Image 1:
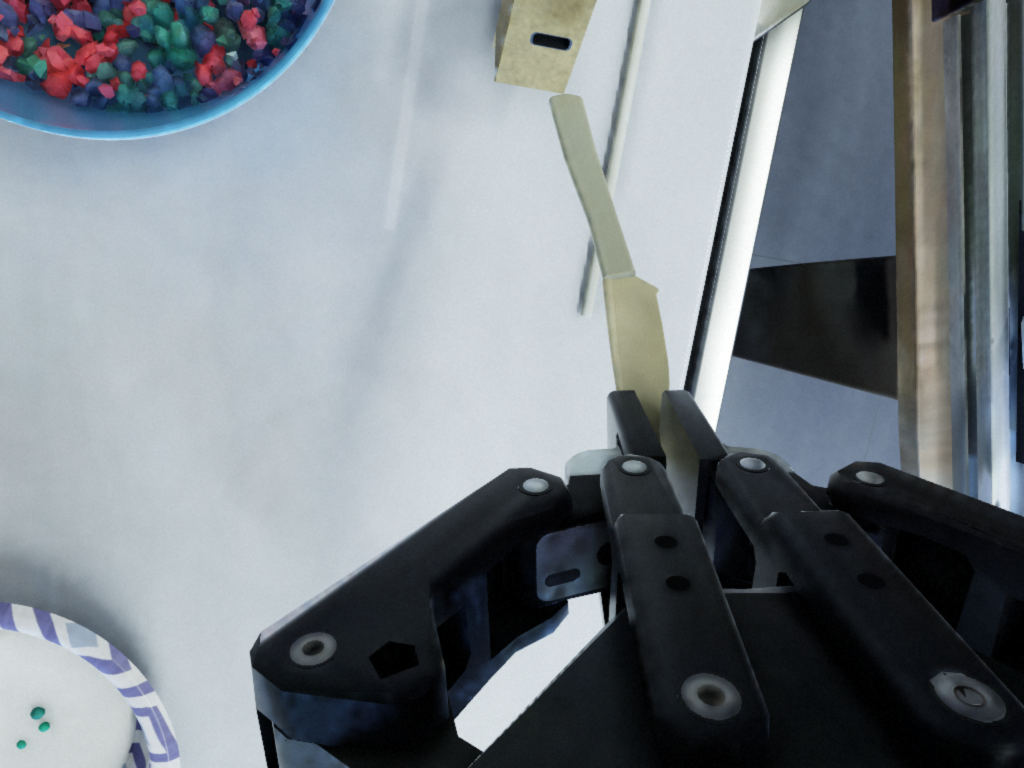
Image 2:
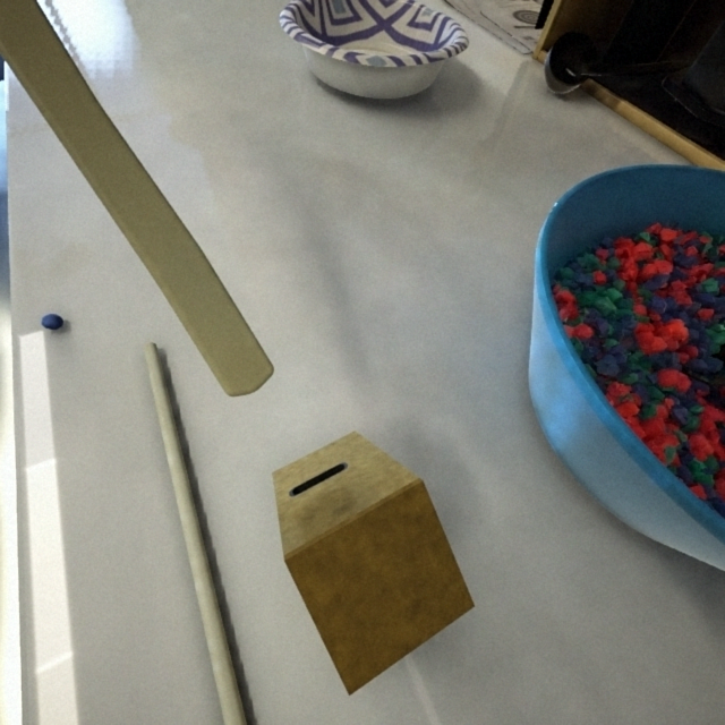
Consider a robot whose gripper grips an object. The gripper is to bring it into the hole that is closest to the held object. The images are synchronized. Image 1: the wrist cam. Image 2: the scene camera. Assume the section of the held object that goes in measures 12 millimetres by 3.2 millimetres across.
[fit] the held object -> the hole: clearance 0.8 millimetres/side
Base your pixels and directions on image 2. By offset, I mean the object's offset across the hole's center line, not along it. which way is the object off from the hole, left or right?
left

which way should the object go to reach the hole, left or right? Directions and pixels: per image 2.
right

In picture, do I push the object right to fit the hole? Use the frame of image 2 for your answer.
Yes

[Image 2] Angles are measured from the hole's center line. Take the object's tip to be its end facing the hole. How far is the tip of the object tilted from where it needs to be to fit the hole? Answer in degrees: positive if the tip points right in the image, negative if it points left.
+5°

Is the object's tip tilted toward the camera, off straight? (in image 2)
No.

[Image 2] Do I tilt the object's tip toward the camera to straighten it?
Yes.
